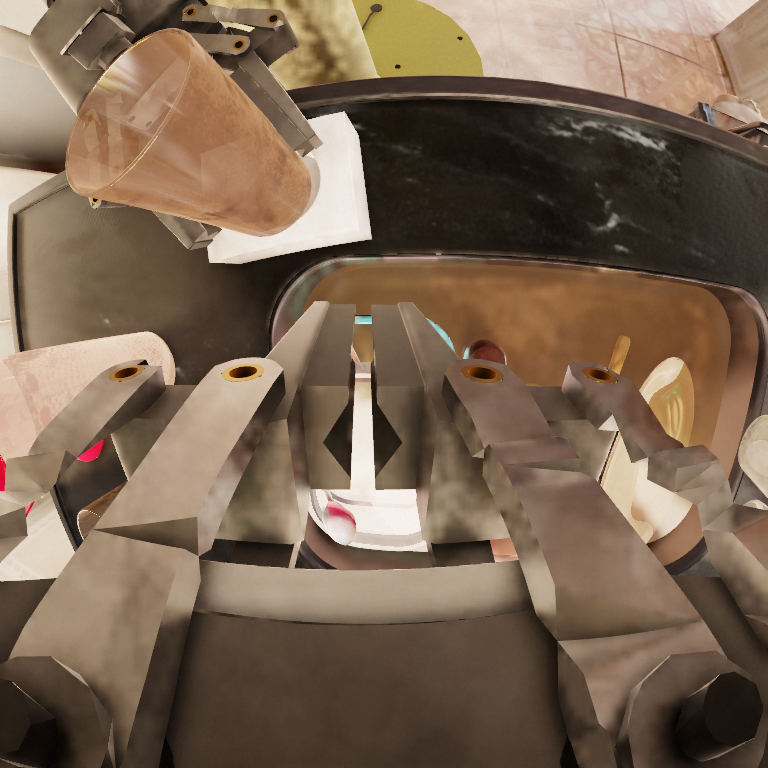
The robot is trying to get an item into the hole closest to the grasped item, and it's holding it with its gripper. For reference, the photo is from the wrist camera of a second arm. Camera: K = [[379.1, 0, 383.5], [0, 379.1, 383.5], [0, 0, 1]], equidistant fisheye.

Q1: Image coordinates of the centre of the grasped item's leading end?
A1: [271, 194]
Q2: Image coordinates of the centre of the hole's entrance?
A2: [276, 184]
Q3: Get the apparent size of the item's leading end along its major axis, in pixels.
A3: 89 px
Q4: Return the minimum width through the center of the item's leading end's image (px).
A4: 69 px
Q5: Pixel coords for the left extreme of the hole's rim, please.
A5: [236, 190]
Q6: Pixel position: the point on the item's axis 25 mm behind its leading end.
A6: [247, 179]
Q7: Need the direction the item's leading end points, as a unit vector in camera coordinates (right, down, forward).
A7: [0.22, -0.13, 0.97]
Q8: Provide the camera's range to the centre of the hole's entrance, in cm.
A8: 24.6 cm
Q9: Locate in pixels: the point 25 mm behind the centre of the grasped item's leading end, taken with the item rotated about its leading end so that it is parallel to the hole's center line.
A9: [251, 185]
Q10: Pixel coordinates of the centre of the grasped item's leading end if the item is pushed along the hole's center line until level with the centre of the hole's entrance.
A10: [284, 201]
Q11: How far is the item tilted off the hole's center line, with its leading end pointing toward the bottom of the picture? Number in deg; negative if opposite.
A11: 8
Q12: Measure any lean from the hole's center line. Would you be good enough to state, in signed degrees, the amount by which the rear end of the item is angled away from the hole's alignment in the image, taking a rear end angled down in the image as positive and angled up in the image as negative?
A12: -8°
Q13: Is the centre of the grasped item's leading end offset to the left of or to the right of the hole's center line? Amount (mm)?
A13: Right, 5.5 mm
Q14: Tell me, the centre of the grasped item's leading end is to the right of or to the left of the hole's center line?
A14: Right
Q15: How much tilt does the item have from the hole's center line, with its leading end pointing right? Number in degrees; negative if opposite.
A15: 5
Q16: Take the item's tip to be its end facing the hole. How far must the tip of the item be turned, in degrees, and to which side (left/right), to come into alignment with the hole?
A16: 5 degrees, left
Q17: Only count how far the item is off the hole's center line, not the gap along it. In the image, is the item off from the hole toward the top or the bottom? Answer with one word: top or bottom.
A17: bottom
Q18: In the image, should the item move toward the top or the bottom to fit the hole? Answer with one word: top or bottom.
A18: top
